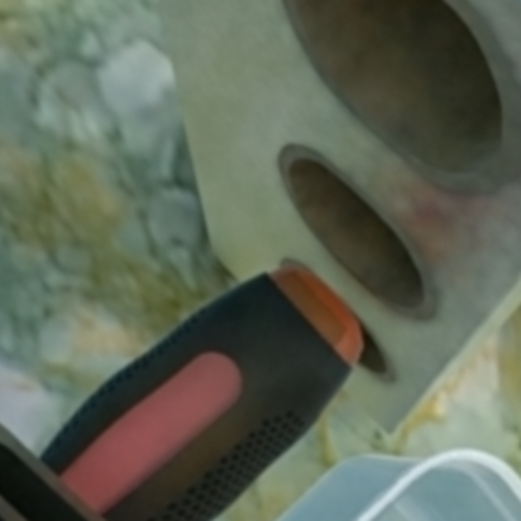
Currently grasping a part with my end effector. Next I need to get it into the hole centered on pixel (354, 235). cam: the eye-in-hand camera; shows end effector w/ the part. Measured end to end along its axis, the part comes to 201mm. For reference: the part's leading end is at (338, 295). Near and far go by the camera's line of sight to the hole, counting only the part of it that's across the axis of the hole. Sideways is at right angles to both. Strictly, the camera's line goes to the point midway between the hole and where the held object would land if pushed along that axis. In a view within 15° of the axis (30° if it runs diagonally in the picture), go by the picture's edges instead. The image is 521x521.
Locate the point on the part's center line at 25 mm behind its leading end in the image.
(228, 391)
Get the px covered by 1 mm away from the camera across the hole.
2.0
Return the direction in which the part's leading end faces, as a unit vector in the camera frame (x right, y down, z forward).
[0.75, -0.66, 0.11]
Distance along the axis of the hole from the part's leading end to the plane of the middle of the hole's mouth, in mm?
3.5 mm
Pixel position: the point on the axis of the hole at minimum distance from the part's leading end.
(337, 250)
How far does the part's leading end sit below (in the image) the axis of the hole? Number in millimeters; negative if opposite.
5.4
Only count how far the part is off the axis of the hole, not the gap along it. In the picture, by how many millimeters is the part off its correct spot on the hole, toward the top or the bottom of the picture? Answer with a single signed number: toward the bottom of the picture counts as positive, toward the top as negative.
+5.4 mm
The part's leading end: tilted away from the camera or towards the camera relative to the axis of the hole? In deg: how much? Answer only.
12° towards
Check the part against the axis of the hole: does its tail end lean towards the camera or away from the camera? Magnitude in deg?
12° away
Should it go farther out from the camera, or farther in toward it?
Farther in toward the camera, 18.3 mm.
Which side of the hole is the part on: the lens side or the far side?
the far side
